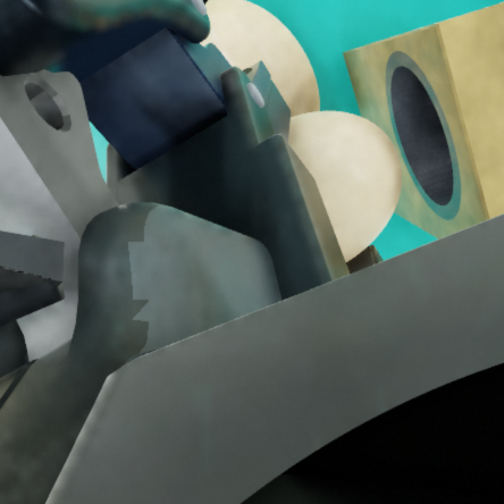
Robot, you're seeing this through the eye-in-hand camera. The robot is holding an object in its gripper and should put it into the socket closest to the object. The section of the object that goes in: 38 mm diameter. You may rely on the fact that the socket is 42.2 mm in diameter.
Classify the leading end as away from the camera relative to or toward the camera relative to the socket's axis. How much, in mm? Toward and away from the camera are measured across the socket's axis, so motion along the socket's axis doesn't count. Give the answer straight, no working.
Toward, 8.7 mm
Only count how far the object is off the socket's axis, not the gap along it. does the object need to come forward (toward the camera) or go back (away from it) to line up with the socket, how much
back, 8.7 mm
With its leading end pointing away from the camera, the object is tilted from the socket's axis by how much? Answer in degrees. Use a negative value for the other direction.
-3
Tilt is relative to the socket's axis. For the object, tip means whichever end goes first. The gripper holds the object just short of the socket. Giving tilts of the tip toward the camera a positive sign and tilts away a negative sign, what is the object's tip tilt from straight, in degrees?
+3°
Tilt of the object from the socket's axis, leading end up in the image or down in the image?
Up
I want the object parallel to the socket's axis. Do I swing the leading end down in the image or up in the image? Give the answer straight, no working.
Down
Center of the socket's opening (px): (419, 136)
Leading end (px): (391, 144)
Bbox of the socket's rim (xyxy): [390, 66, 453, 205]
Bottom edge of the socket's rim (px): (442, 205)
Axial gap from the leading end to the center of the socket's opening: 10.8 mm
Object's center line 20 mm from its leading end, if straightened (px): (323, 167)
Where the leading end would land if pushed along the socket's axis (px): (428, 132)
